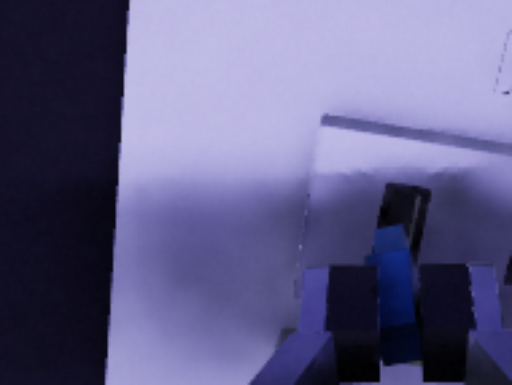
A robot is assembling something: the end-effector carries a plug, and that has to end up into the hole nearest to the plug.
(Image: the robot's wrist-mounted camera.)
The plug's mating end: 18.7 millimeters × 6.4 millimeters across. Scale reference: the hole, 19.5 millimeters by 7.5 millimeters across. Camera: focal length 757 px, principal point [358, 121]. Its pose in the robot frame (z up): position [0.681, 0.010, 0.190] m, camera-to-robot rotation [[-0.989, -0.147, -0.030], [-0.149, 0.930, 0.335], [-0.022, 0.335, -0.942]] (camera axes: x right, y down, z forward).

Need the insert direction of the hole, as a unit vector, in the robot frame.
[0.00, 0.00, -1.00]

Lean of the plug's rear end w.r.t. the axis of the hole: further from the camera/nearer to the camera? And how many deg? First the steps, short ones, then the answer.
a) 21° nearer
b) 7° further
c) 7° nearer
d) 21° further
Leading end at [398, 260]
20 mm back along its center line: [399, 320]
If it were straight, that would be at [401, 310]
The difference has a component of 10.2 px further from the camera
At about 4.24 px/mm, that's 10.2 / 4.24 = 2.4 mm
Its rear end leans asin(2.4 / 20) = 7° that way, so its leading end points nearer to the camera
So: b

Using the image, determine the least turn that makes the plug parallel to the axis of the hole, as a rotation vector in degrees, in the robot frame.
[7, 0, 0]

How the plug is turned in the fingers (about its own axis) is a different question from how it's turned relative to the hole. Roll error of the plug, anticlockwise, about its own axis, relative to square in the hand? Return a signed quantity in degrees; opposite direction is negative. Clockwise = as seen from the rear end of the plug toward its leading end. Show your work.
Across its leading end, its midline runs from [384, 262] to [412, 257]
Square in the fingers, that would run from [384, 260] to [412, 259]
So it's rolled about 13° anticlockwise
So: 13

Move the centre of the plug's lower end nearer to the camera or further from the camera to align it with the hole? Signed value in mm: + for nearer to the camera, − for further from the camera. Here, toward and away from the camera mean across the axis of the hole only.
-4.1

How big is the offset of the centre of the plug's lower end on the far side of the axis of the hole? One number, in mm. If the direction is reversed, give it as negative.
-4.1

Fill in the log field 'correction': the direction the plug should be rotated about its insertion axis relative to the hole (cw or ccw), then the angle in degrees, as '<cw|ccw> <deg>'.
cw 24

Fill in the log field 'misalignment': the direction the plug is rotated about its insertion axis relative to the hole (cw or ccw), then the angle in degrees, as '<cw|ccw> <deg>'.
ccw 24

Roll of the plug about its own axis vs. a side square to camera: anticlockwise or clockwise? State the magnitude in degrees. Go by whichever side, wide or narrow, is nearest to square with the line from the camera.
13° anticlockwise

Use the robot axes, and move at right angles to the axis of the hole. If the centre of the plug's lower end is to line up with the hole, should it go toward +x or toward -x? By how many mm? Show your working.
Move to the right ≈ 1.0 mm, along [-0.98, -0.22, 0.00]
Move further from the camera ≈ 4.1 mm, along [-0.22, 0.98, 0.00]
x: 1.0 × -0.98 + 4.1 × -0.22 = -1.9 mm
So: 1.9 mm -x

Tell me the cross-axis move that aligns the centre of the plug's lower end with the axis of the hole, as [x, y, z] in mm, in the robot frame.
[-1.9, 3.8, 0.0]

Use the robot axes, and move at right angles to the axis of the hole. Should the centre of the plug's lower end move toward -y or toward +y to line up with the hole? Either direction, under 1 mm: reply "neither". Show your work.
Move to the right ≈ 1.0 mm, along [-0.98, -0.22, 0.00]
Move further from the camera ≈ 4.1 mm, along [-0.22, 0.98, 0.00]
y: 1.0 × -0.22 + 4.1 × 0.98 = 3.8 mm
So: +y

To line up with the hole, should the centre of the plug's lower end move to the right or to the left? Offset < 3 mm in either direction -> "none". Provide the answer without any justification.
none
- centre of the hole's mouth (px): [400, 227]
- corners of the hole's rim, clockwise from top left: [392, 190], [421, 195], [407, 262], [379, 257]
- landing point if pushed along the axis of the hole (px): [395, 212]
